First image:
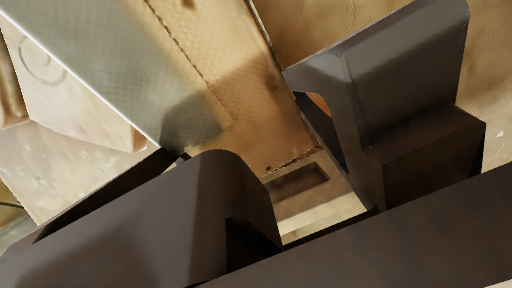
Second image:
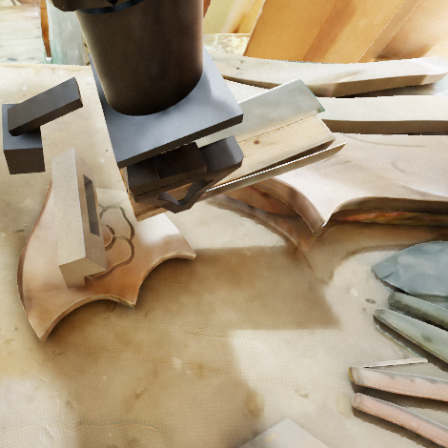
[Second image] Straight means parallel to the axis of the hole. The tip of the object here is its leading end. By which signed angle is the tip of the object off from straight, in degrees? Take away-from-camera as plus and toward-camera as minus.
-12°
